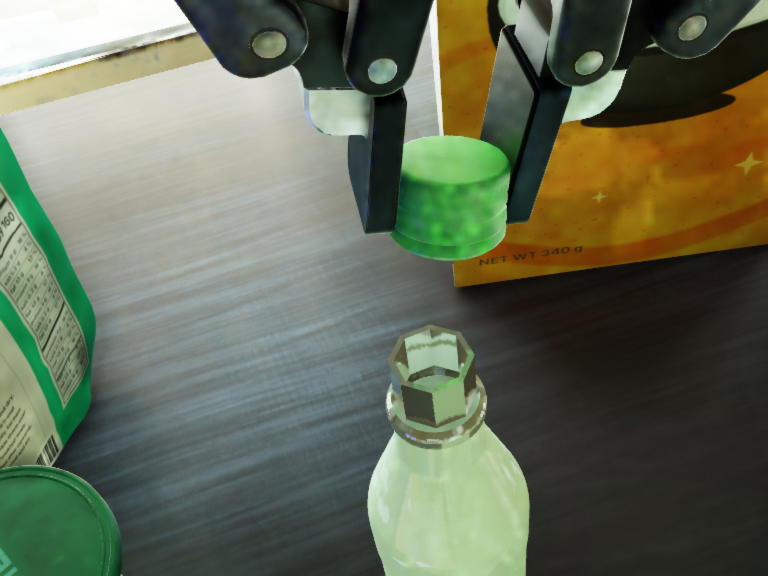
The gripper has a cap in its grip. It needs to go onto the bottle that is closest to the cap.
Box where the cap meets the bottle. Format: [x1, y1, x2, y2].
[300, 90, 640, 430]
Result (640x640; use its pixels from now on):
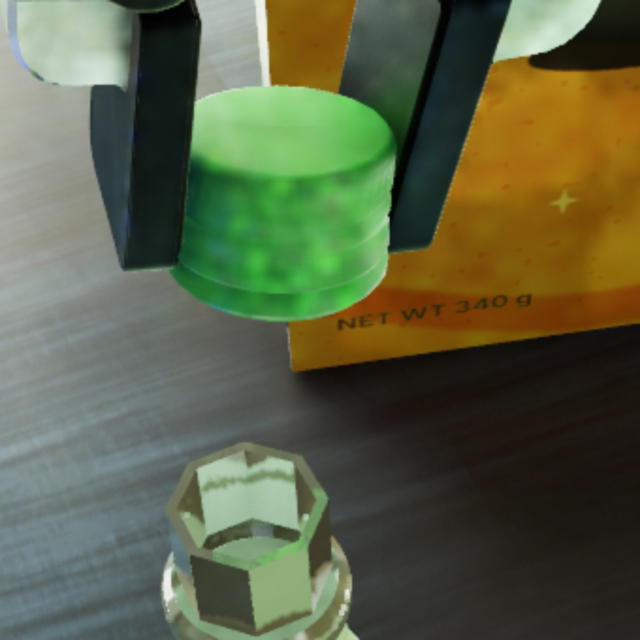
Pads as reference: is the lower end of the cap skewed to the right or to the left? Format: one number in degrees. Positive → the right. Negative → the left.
1
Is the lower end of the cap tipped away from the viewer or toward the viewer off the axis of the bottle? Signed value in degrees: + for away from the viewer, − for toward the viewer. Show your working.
If it were straight, the cap would be seen about 47° from end-on
It's seen about 60° from end-on
Its upper end leans 60 - 47 = 13° away from the viewer, so its lower end points toward the viewer
Answer: -13
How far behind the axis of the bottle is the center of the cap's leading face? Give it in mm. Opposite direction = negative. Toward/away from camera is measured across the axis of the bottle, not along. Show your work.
Lower end at (274, 269), bottle at (246, 503)
Gap along the axis ≈ 29.3 mm
Pushed straight on, it lands at (287, 433)
Its miss has a component of 66.1 px away from the viewer
Scale that way ≈ 5.99 px/mm
Offset = 66.1 / 5.99 = 11.0 mm
Answer: 11.0
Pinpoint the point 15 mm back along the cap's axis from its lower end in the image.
(280, 153)
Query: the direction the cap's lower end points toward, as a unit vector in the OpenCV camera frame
[0.00, 0.83, 0.56]
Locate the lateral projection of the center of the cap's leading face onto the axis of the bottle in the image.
(227, 341)
